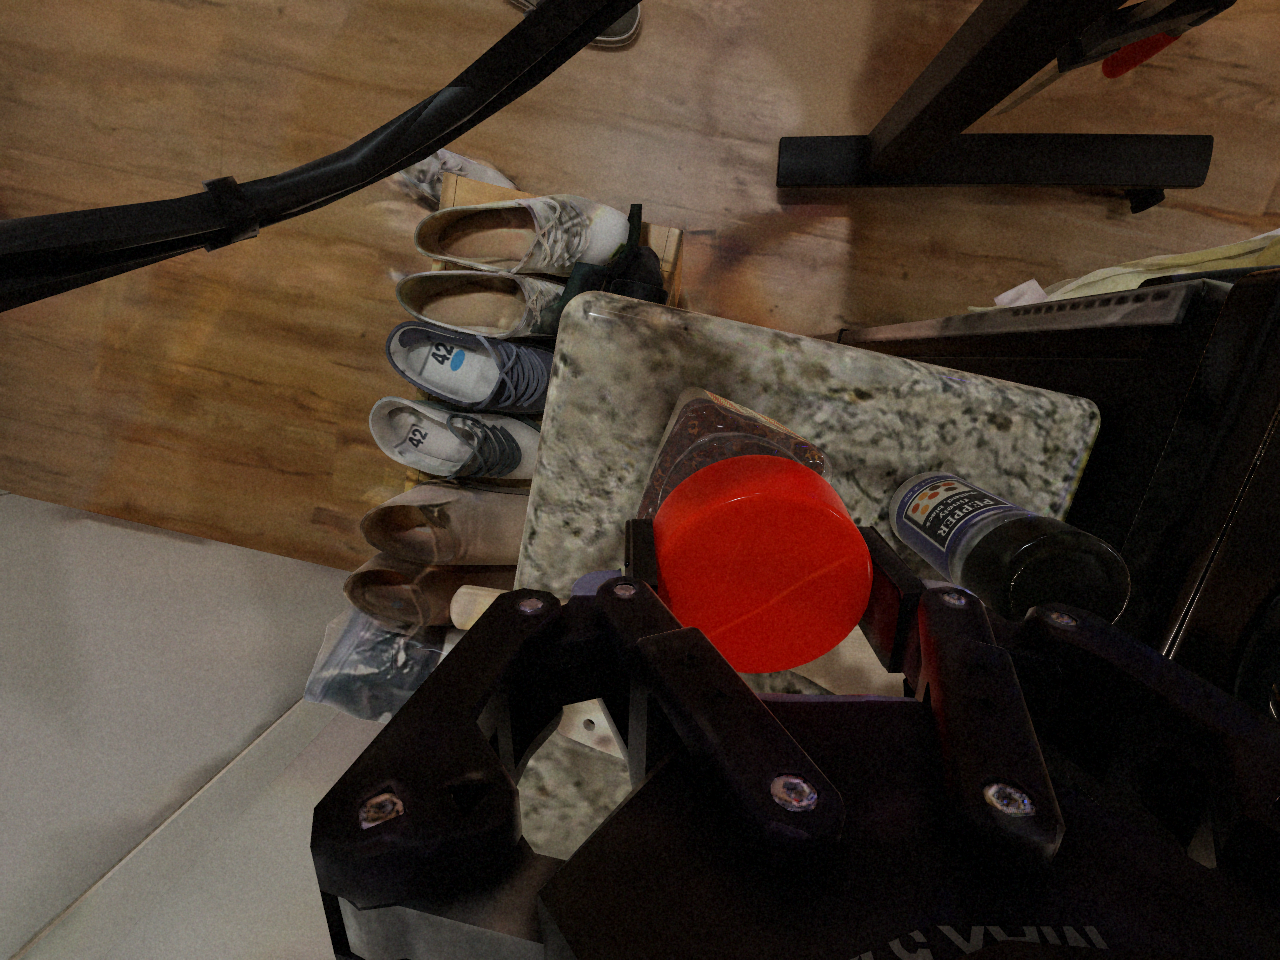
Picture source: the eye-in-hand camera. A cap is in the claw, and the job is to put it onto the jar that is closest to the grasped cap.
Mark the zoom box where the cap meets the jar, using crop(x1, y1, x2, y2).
crop(540, 370, 870, 700)
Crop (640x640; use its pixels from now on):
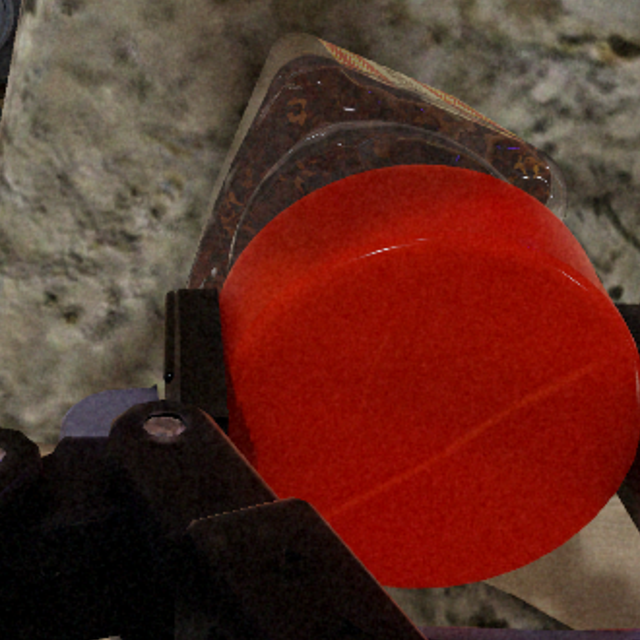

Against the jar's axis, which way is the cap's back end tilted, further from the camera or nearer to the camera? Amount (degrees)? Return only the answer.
Further, 14 deg

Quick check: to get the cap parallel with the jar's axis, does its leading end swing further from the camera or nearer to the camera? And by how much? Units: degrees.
Further, 14 deg

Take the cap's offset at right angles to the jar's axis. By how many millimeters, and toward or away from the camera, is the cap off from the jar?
2 mm away from the camera.

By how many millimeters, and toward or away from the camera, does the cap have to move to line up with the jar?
2 mm toward the camera.

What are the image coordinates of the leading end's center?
(403, 340)

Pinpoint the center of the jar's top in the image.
(392, 309)

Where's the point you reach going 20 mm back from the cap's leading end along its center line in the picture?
(426, 423)

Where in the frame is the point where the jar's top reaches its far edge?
(441, 458)

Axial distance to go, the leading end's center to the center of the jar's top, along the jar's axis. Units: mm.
8 mm

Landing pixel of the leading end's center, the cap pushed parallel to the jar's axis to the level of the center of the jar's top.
(397, 323)

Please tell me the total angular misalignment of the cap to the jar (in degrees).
14 deg
